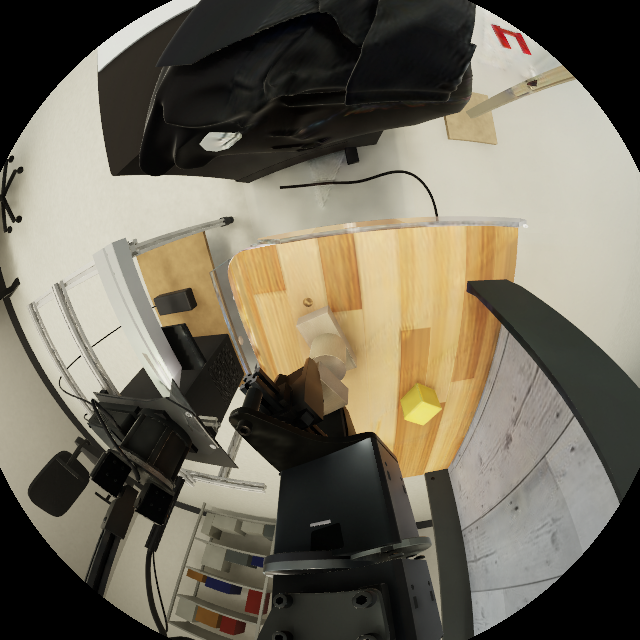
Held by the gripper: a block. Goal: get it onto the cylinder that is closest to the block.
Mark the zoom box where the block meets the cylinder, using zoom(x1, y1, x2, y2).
zoom(250, 310, 370, 430)
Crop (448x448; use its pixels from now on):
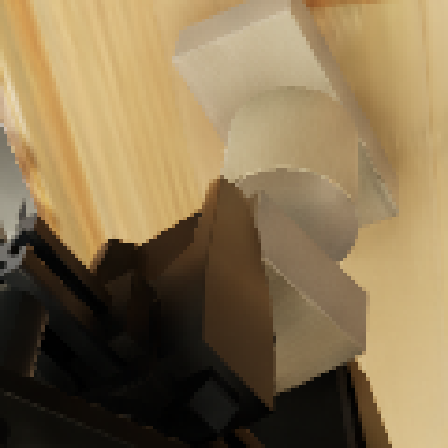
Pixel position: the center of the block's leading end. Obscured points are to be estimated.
[250, 280]
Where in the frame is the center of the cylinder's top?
[285, 226]
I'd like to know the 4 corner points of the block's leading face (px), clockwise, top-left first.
[132, 265], [261, 186], [370, 293], [241, 359]
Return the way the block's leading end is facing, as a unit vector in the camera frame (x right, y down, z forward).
[0.11, -0.47, 0.88]
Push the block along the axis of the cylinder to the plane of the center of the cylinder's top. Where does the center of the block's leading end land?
[260, 205]
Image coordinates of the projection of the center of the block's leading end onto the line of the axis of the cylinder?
[278, 302]
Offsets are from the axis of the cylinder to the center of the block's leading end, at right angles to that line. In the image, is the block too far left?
Yes
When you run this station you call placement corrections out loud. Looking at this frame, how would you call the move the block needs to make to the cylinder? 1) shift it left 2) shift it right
2
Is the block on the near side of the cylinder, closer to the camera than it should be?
Yes
